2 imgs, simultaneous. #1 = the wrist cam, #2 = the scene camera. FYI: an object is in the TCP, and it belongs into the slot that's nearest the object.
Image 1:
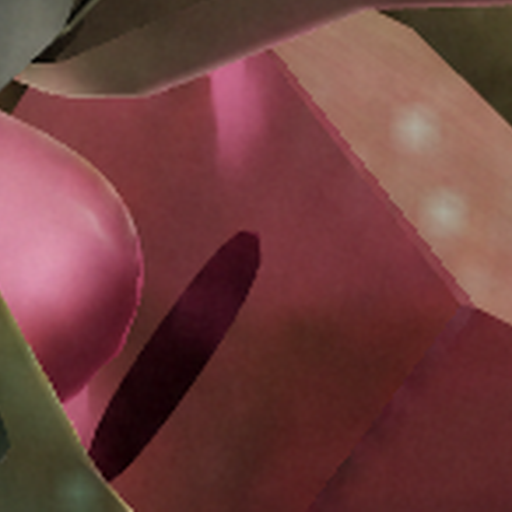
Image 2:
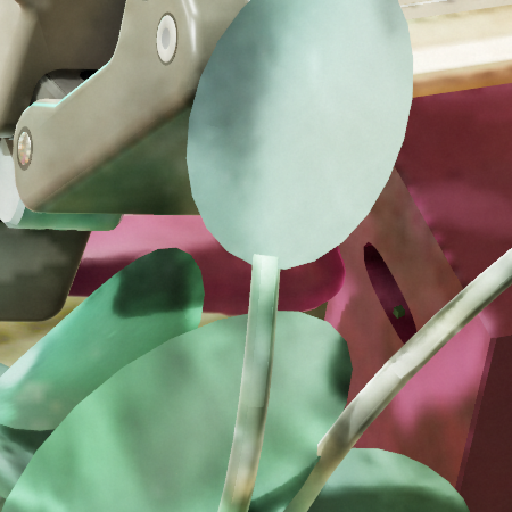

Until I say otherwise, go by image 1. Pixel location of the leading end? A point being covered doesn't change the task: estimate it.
(108, 361)

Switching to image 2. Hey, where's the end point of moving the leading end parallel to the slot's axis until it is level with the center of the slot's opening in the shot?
(394, 250)

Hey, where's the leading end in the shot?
(343, 259)

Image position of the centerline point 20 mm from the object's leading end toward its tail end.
(221, 263)

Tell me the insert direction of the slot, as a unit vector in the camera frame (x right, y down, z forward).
[0.93, -0.16, 0.33]

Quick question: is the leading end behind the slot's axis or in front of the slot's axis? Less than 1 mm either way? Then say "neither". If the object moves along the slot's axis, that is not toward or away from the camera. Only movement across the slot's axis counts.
In front

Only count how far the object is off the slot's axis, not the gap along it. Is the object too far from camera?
No

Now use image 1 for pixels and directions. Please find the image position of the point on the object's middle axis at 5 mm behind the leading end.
(51, 328)

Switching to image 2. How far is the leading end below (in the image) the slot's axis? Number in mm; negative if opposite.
-7.1

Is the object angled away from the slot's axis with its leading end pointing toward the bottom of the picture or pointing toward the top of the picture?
Down

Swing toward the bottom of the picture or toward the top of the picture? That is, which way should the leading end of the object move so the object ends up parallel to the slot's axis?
Up

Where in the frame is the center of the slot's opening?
(390, 296)

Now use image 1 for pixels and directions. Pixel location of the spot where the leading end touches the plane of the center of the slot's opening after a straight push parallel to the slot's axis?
(217, 413)

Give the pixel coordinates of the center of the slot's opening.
(172, 358)

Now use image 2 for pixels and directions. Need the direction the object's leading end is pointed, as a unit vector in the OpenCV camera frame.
[0.95, -0.04, 0.31]
